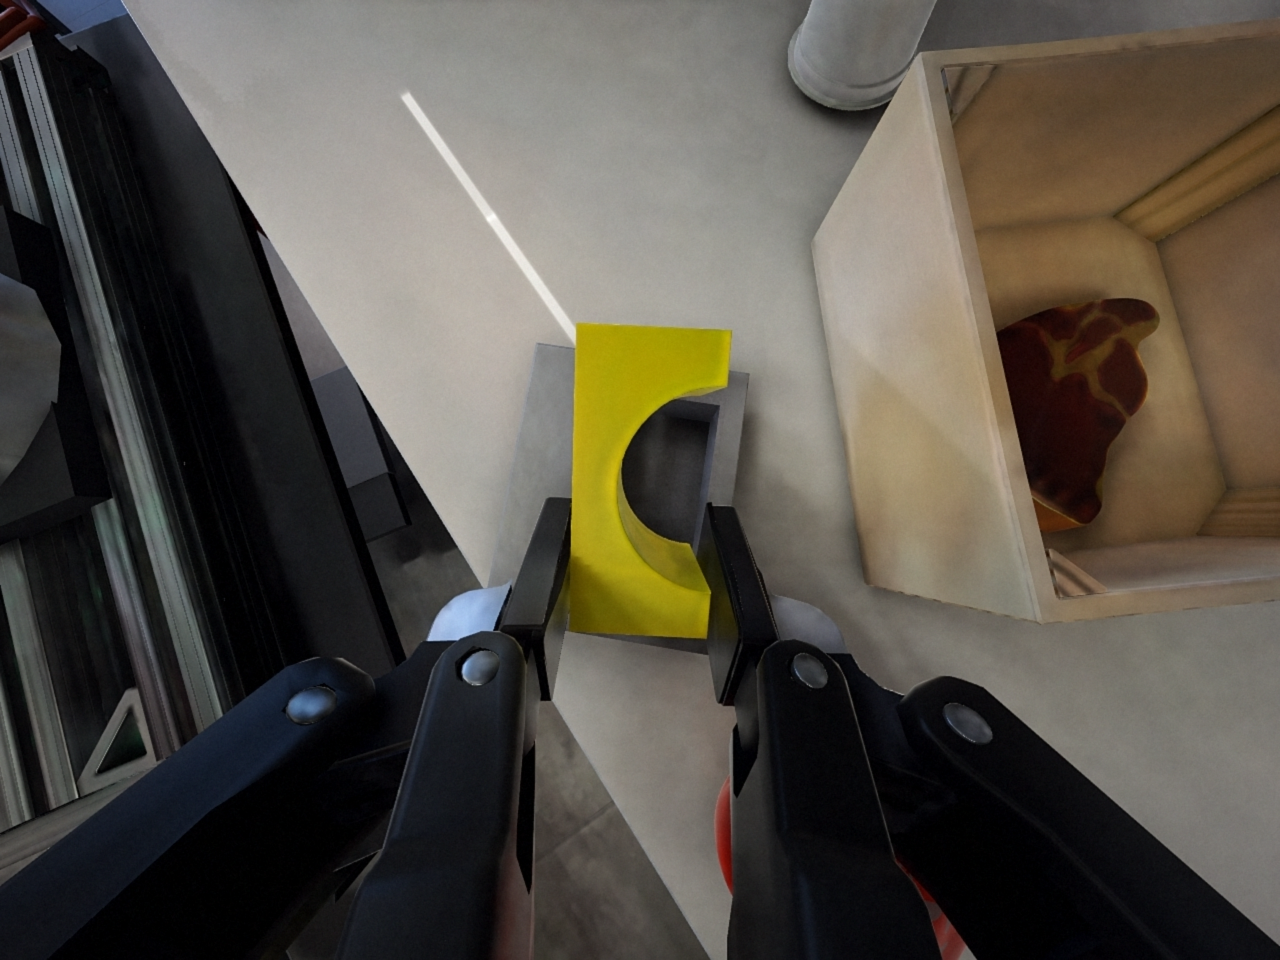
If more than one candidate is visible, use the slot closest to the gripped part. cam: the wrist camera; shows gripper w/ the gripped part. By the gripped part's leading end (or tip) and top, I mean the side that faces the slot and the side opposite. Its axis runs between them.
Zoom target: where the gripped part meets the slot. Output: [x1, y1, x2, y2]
[380, 260, 830, 710]
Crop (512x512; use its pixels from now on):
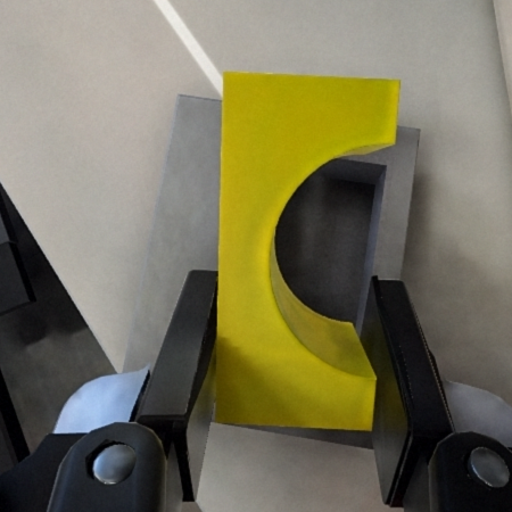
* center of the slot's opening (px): (316, 268)
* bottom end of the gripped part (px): (298, 238)
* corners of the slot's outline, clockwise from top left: (280, 149), (387, 165), (355, 395), (242, 376)
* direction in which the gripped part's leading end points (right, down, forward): [-0.01, -0.16, 0.99]
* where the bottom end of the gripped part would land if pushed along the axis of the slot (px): (299, 245)
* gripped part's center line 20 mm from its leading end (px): (300, 251)
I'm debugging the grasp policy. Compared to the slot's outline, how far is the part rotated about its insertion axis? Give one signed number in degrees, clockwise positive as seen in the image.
-6.1°
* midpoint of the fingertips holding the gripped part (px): (295, 308)
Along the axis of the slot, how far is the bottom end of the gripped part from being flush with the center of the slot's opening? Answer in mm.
Can't tell exactly when looking along the axis: about 6 to 19 mm. A side view would settle it.
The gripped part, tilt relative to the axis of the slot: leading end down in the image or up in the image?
up
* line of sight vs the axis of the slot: 5.0 degrees
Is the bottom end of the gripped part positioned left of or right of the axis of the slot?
left
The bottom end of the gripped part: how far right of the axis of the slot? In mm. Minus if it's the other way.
-5
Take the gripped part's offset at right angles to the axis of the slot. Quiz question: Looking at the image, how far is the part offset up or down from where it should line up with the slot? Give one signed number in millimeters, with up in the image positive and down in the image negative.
+6 mm
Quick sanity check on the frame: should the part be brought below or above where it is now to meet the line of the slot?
Below
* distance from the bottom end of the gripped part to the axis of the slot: 8 mm
